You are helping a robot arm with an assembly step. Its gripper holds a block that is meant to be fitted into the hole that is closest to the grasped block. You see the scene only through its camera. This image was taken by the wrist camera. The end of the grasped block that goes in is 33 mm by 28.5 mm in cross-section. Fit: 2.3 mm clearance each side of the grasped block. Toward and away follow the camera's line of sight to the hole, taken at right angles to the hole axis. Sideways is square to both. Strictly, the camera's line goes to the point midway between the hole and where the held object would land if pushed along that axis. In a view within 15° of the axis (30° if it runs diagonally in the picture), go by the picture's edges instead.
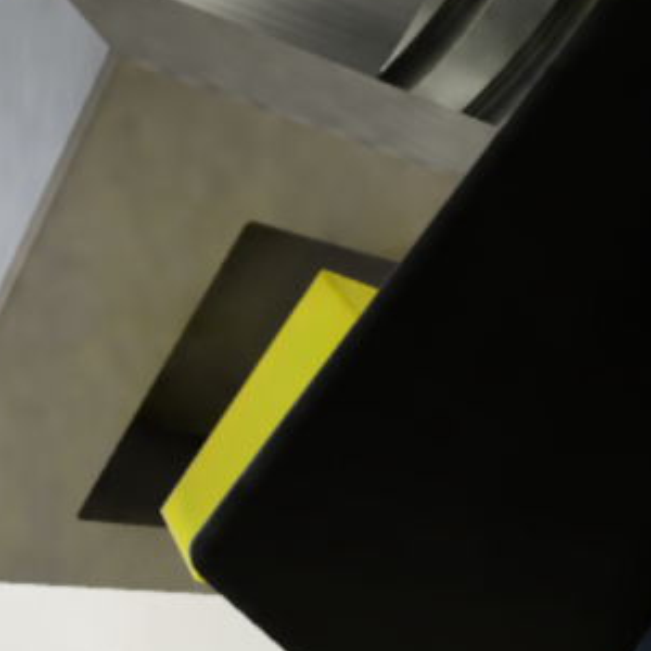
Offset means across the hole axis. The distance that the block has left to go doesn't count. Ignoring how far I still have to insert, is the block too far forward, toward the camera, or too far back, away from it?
It's too far back.

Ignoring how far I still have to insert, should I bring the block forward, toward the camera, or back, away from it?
I should bring it forward.

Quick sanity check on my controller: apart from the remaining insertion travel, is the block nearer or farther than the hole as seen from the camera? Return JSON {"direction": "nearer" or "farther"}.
{"direction": "farther"}

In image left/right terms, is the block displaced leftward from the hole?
No

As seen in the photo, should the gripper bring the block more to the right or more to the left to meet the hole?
It should bring it more to the left.

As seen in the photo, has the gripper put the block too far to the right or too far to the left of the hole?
It has put it too far to the right.

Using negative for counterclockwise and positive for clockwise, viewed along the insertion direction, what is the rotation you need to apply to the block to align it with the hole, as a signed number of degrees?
-4°

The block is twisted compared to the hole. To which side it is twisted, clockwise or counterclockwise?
Clockwise

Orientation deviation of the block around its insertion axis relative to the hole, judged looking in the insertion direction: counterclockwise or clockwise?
clockwise

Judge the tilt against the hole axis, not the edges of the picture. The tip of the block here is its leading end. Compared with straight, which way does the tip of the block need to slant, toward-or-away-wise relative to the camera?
Toward the camera
